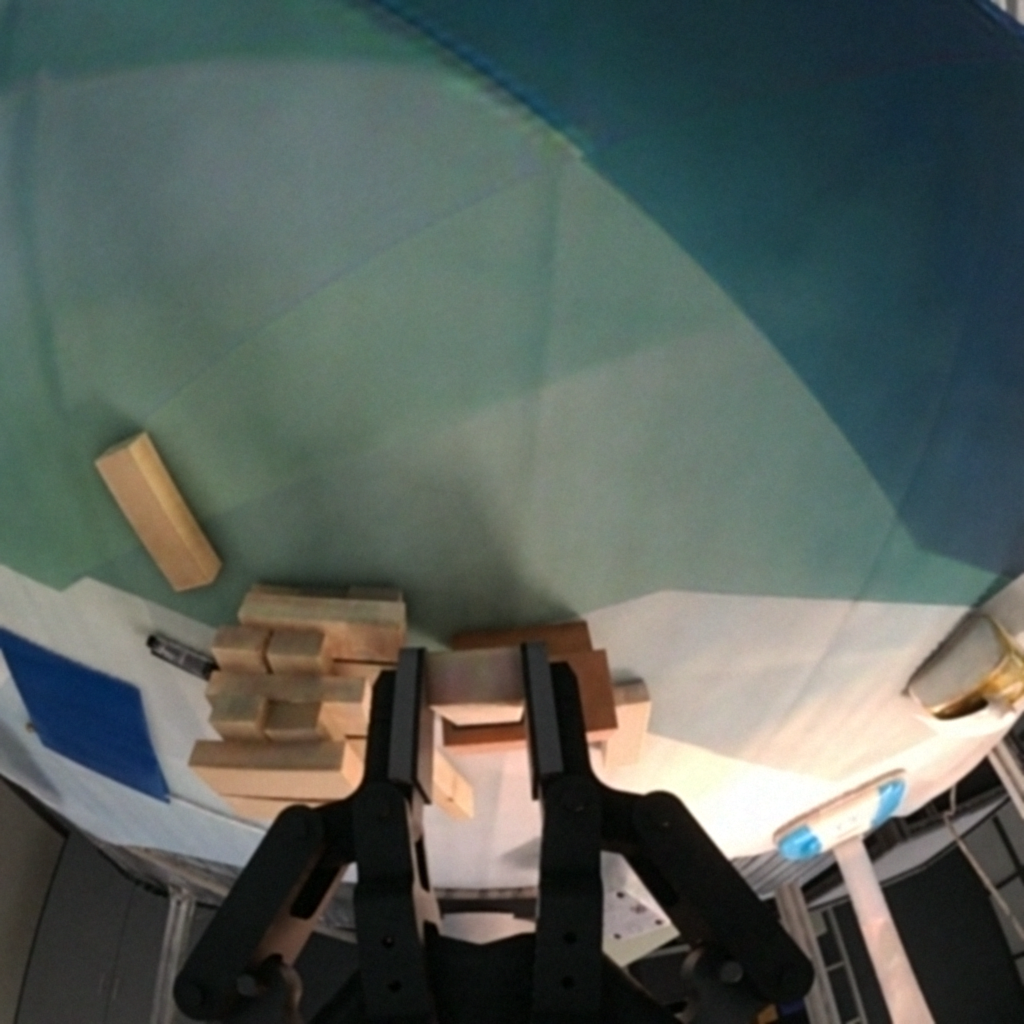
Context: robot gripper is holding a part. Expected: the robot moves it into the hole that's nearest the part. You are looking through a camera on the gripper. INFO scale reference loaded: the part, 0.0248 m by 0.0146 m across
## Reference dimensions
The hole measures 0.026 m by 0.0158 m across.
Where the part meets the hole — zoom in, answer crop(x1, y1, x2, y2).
crop(410, 590, 560, 740)
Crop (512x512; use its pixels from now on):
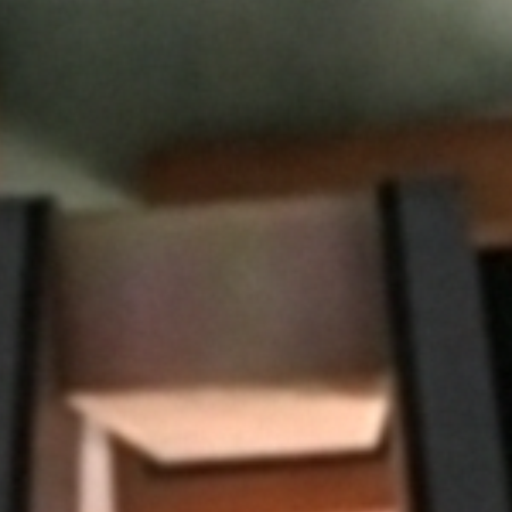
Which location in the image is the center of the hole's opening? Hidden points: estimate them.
(270, 394)
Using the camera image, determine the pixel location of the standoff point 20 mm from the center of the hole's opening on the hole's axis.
(254, 358)
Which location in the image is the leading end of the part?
(262, 391)
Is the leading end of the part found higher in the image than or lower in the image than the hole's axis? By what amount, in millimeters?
lower, 0.2 mm
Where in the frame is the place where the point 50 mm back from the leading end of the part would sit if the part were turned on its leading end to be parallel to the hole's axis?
(211, 284)
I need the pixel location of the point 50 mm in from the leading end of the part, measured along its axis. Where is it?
(237, 337)
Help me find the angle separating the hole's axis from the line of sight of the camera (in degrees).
12.0 deg
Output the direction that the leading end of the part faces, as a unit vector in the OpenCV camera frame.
[0.00, 0.44, 0.90]
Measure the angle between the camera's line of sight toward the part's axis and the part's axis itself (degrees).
6.1 deg
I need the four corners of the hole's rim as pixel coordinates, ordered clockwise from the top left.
(155, 338), (376, 318), (389, 449), (163, 468)
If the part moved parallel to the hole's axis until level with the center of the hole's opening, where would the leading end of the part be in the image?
(264, 396)
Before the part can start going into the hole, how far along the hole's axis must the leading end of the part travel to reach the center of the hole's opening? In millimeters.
Unclear from nearly end-on: probably 0 to 10 mm. A side view would help.
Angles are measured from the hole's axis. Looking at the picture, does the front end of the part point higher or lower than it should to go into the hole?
higher
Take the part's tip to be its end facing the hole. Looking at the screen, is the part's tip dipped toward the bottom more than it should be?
No
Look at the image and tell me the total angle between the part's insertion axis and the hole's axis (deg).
6.1 deg
